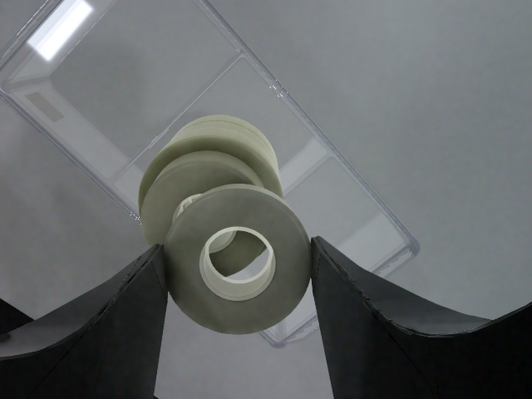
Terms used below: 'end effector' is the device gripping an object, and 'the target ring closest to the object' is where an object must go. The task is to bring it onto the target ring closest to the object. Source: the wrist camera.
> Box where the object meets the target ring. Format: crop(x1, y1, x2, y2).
crop(80, 89, 390, 399)
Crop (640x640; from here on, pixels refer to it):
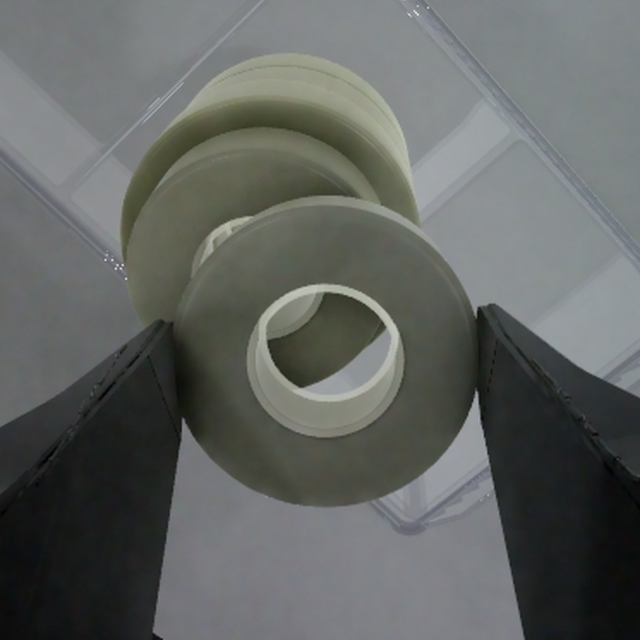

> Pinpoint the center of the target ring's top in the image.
(258, 279)

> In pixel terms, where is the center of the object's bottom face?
(328, 333)

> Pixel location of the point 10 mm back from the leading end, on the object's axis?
(327, 348)

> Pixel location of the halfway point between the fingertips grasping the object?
(323, 303)

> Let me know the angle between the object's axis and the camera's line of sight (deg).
14

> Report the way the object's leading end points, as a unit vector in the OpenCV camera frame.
[-0.03, -0.13, 0.99]

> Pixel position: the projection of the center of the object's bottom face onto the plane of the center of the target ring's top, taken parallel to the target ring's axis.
(330, 308)

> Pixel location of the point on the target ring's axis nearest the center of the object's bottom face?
(251, 303)

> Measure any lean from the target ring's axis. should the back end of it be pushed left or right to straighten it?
right

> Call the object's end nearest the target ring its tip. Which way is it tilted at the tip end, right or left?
right

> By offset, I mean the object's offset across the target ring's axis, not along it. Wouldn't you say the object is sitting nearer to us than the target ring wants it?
No

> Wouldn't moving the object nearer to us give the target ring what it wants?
Yes

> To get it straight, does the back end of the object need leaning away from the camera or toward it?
Away from the camera
